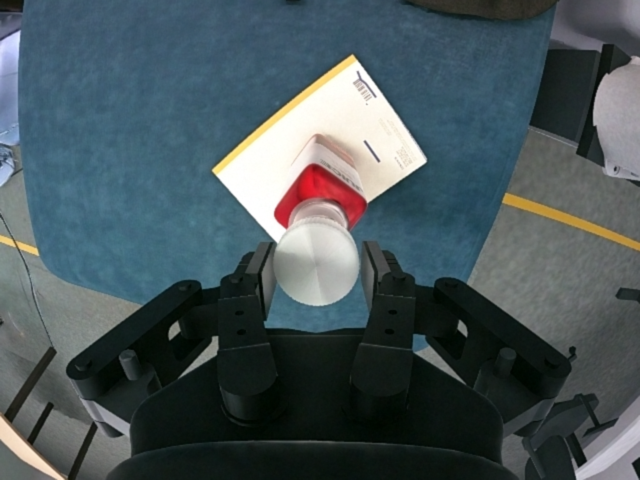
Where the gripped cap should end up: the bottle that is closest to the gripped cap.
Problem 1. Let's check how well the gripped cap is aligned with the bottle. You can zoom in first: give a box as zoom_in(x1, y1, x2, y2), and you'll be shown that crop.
zoom_in(240, 150, 400, 310)
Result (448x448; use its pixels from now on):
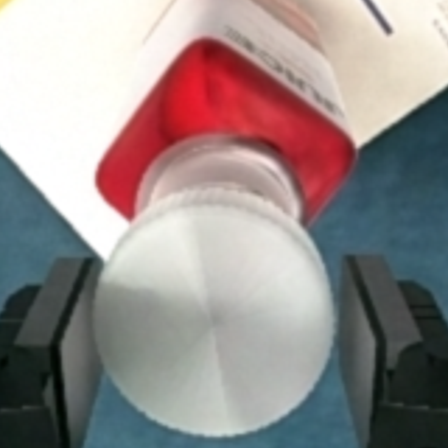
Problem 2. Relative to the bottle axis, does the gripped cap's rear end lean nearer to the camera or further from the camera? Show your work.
Leading end at x=216, y=296
10 mm back along its center line: x=215, y=312
If it were straight, that would be at x=215, y=326
The difference has a component of 13.2 px nearer to the camera
At about 4.91 px/mm, that's 13.2 / 4.91 = 2.7 mm
Its rear end leans asin(2.7 / 10) = 16° that way, so its leading end points further from the camera
Answer: Nearer
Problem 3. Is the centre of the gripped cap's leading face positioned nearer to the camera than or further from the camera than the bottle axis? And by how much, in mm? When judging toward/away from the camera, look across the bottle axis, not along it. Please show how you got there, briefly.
Leading end at x=216, y=296, bottle at x=219, y=254
Gap along the axis ≈ 32.1 mm
Pushed straight on, it lands at x=218, y=218
Its miss has a component of 35.5 px nearer to the camera
Scale that way ≈ 4.14 px/mm
Offset = 35.5 / 4.14 = 8.6 mm
Answer: 8.6 mm nearer
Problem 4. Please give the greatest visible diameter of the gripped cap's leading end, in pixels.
223
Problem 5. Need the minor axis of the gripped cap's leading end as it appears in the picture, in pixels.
214
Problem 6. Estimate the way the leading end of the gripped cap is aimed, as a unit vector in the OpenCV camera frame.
[0.01, -0.22, 0.98]
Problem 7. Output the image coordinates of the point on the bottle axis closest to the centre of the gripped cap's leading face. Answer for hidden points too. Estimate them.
x=217, y=336
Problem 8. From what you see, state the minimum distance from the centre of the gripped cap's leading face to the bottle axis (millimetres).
8.6
